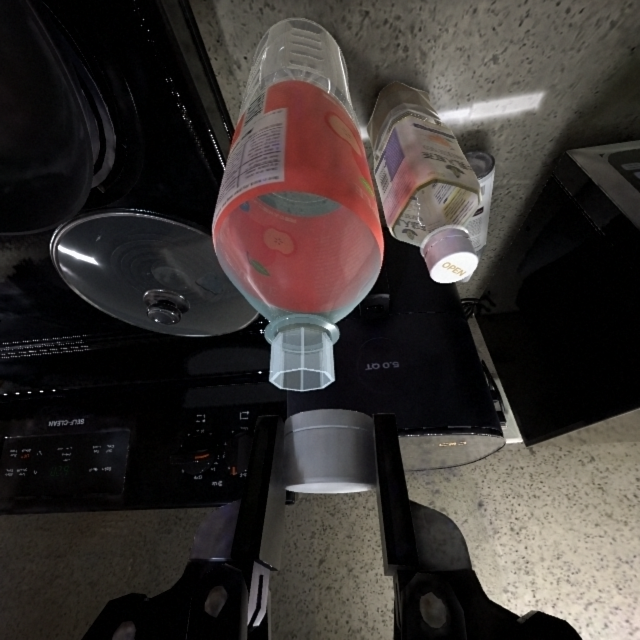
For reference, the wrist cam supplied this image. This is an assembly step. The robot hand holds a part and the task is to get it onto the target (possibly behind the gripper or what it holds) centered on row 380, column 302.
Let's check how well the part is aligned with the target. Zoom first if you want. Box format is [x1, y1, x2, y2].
[230, 350, 420, 540]
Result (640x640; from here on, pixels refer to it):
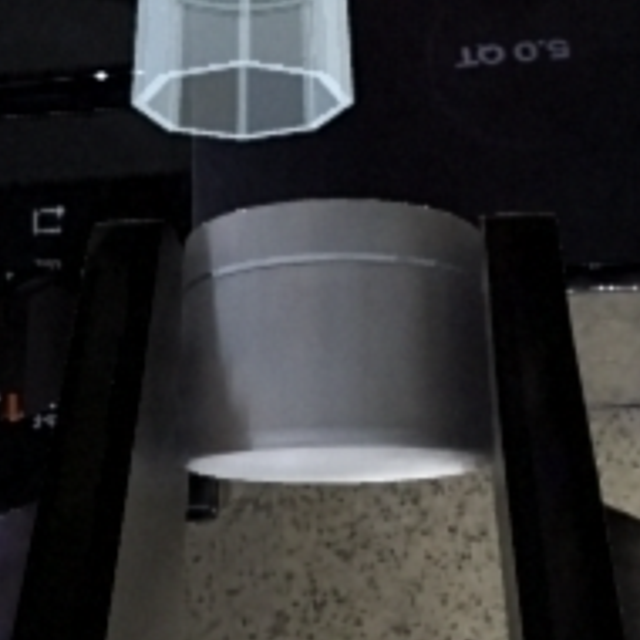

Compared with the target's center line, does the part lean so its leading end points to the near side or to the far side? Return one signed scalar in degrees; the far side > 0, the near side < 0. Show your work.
If it were straight, the part would be seen about 78° from end-on
It's seen about 74° from end-on
Its back end leans 78 - 74 = 4° to the near side, so its leading end points to the far side
Answer: 4
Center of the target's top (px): x=243, y=103
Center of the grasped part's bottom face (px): x=333, y=245
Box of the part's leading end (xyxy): [184, 195, 483, 284]
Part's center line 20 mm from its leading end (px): x=340, y=465
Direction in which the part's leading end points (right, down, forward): [-0.01, -0.81, 0.59]
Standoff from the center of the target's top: 17.3 mm
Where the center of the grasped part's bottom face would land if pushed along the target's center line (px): x=326, y=89
